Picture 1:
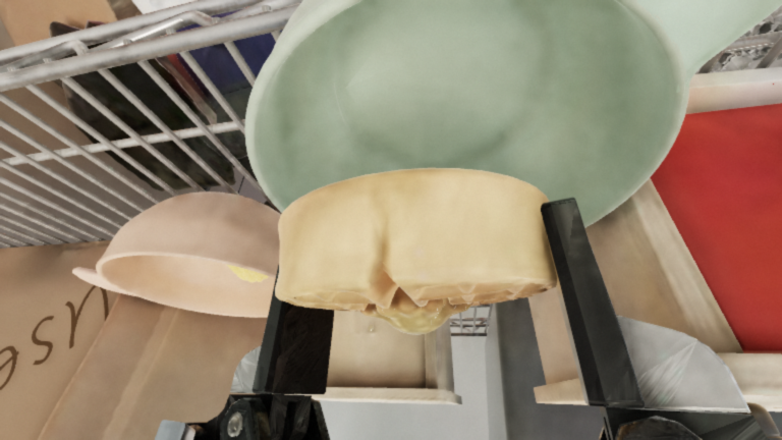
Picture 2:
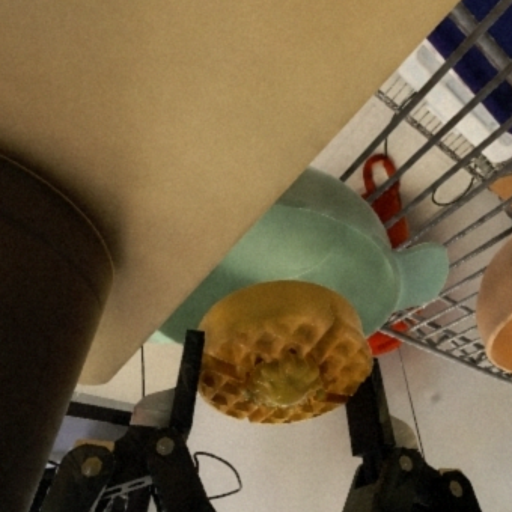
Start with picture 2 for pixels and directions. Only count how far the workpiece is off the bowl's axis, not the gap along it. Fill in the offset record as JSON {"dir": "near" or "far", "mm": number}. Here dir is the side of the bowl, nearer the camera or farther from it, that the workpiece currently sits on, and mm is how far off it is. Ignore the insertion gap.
{"dir": "far", "mm": 7.5}

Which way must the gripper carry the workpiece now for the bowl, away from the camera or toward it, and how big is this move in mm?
Toward the camera, 7.5 mm.

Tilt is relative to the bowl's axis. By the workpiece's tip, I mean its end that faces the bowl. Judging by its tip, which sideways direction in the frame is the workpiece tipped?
Left

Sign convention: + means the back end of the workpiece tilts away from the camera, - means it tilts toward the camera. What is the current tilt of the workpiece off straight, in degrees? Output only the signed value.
-12.2

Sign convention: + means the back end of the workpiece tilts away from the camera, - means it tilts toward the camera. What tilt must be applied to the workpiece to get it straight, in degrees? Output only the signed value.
+12.2

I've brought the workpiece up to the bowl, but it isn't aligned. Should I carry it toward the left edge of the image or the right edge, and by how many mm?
The left edge, 7.4 mm

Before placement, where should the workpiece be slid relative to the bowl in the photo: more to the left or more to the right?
It should be slid more to the left.

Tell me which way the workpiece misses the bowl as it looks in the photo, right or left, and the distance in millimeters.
Right, 7.4 millimeters
